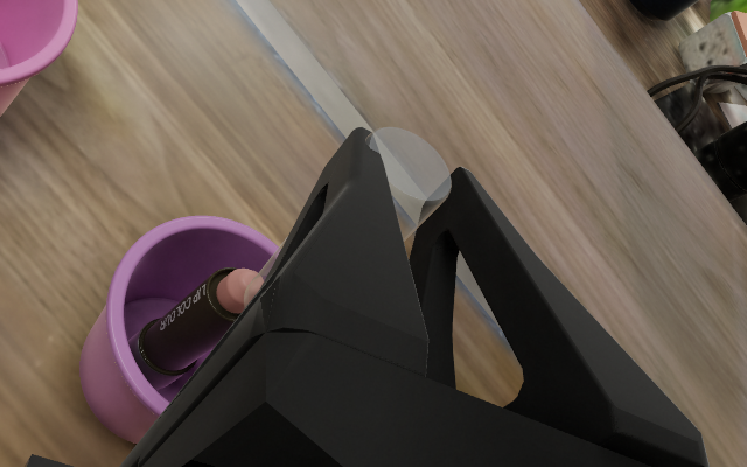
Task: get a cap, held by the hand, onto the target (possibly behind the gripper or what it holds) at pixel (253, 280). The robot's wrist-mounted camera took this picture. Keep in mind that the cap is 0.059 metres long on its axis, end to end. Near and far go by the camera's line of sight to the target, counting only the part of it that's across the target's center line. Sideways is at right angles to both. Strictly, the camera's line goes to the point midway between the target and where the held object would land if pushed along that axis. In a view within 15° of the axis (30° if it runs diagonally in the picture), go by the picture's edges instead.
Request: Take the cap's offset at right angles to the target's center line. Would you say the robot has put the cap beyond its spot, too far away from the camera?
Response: Yes
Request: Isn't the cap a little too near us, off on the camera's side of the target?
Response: No
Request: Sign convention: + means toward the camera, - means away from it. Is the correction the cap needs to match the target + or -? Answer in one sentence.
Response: The correction is +.
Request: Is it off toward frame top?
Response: No
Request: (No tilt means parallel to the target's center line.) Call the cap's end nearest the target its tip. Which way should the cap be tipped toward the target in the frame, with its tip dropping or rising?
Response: rising
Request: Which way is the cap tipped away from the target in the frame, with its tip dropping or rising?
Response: dropping
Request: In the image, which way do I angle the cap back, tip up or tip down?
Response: Tip up
